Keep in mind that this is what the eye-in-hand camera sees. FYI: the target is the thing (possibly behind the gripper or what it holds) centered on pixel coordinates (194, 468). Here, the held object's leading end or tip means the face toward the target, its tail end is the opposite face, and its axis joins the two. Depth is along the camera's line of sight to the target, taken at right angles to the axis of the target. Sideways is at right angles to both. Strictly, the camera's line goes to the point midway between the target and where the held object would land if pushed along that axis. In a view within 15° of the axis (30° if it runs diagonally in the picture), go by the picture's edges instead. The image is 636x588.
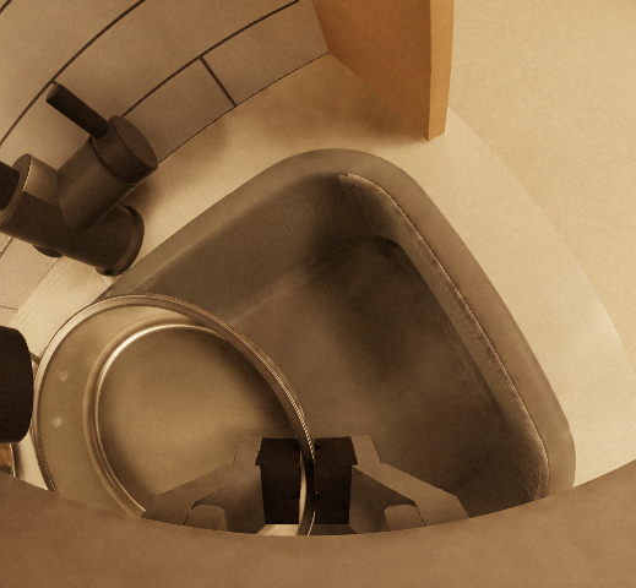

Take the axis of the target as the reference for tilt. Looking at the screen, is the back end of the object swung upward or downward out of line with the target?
downward

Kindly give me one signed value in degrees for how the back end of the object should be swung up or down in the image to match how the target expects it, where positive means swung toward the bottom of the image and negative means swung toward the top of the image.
-9°

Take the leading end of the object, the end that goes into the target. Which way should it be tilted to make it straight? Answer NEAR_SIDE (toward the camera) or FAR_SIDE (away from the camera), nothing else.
NEAR_SIDE

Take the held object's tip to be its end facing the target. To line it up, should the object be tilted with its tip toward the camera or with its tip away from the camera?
Tilt it 7° with its tip toward the camera.

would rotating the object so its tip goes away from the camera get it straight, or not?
no

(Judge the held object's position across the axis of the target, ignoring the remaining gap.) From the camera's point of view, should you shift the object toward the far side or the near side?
The far side

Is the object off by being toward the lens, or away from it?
Toward the lens, 7.8 mm.

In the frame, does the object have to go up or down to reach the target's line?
It has to go down in the frame.

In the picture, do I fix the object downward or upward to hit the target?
Fix it downward in the picture.

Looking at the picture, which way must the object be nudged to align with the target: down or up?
Down
